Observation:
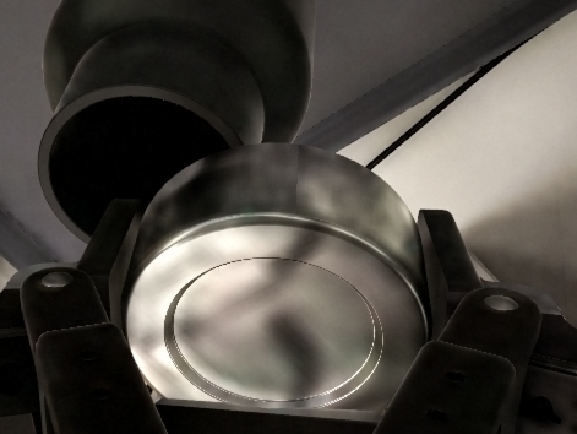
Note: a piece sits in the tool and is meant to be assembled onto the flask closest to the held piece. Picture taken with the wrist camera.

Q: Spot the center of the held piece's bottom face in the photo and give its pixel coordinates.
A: (276, 260)
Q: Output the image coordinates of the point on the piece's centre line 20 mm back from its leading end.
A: (272, 330)
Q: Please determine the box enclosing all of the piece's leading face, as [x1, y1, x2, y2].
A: [138, 140, 422, 359]
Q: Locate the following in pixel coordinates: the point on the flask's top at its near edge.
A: (157, 85)
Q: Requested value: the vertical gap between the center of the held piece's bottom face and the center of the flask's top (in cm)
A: 2.09 cm
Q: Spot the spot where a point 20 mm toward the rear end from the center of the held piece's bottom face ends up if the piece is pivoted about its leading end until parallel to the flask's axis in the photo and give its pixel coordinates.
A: (270, 330)
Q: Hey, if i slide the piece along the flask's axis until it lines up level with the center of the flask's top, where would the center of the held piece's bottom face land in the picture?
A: (281, 200)
